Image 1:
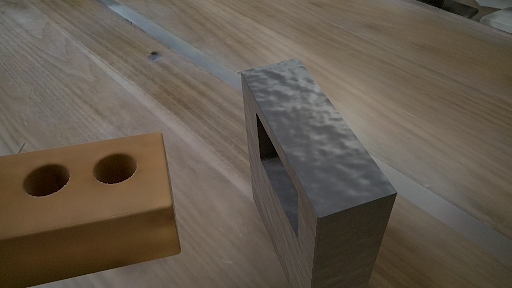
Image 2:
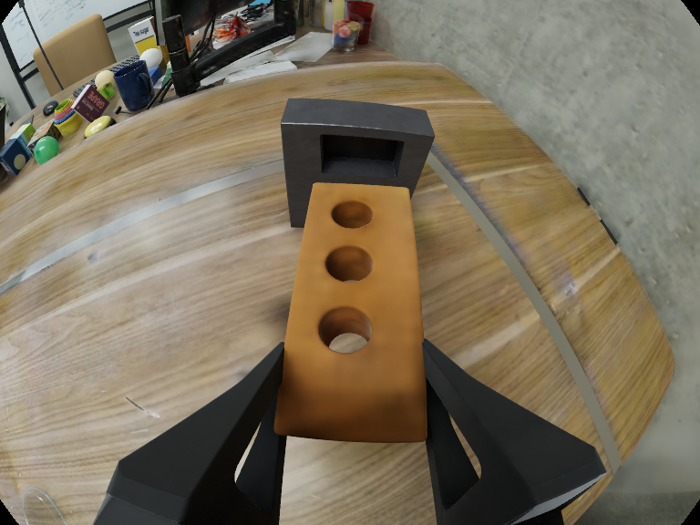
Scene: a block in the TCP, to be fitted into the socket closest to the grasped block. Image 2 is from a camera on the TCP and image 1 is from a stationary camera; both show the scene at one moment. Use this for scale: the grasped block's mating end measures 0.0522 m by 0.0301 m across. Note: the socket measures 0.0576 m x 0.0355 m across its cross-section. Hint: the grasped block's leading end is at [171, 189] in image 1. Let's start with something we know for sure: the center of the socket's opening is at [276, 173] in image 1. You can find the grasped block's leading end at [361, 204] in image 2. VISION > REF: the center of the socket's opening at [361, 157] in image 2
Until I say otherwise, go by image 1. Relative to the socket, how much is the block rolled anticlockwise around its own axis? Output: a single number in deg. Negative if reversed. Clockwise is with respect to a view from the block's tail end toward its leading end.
5

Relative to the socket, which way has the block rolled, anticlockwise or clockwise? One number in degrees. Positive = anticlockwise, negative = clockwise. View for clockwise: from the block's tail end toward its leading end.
5

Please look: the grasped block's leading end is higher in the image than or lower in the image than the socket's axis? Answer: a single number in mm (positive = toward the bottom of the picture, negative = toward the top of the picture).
-7.2

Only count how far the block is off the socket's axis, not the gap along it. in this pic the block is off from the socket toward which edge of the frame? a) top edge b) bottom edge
a

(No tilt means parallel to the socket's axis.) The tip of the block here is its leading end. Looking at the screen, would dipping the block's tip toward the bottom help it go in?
No

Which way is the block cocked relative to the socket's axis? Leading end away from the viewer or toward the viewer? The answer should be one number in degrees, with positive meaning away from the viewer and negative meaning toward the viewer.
1

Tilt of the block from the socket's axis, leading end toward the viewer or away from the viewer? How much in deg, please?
away, 1 degree

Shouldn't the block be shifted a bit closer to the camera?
No

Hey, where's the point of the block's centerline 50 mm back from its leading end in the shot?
[56, 210]

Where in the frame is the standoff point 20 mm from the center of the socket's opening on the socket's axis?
[237, 185]

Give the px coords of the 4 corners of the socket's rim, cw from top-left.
[255, 111], [299, 196], [298, 240], [259, 157]

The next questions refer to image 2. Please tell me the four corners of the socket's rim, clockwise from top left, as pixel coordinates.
[320, 134], [407, 141], [396, 178], [319, 173]

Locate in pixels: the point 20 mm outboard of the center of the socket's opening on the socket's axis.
[362, 177]

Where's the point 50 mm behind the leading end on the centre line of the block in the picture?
[358, 282]

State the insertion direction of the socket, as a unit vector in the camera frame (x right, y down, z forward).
[0.00, -0.87, 0.49]

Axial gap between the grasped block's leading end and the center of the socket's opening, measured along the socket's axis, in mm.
50.7 mm

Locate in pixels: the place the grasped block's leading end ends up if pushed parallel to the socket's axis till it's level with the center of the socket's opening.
[359, 147]

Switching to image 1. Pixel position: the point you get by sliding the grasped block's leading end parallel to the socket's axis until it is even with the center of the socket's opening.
[274, 159]
